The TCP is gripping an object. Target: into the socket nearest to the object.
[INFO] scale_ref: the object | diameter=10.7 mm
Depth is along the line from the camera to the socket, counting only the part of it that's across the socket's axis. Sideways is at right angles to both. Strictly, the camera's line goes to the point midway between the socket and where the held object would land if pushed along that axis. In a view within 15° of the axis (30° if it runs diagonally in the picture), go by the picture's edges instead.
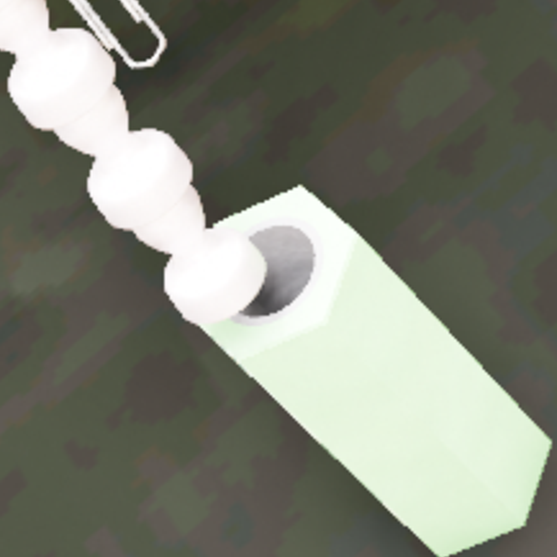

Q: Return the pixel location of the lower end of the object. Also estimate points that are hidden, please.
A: (224, 288)
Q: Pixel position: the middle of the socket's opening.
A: (268, 270)
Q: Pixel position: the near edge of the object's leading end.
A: (246, 309)
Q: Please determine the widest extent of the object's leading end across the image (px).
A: 99 px
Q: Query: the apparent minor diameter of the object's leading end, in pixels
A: 57 px
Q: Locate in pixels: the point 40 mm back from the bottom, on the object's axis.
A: (29, 37)
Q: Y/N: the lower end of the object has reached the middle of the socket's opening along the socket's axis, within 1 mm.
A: no
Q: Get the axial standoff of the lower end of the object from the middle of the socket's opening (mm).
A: 7 mm
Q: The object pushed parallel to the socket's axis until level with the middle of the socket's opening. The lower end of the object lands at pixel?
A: (254, 318)
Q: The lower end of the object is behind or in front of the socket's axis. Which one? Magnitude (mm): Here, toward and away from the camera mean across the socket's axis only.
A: in front, 4 mm
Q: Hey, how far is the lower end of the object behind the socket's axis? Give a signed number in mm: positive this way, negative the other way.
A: -4
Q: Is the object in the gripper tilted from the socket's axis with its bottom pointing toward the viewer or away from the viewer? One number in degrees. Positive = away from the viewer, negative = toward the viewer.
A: -11
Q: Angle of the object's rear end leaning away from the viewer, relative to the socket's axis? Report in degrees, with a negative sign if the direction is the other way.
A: 11
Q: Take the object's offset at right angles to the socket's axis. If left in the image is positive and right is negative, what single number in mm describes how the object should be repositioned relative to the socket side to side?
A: -5 mm
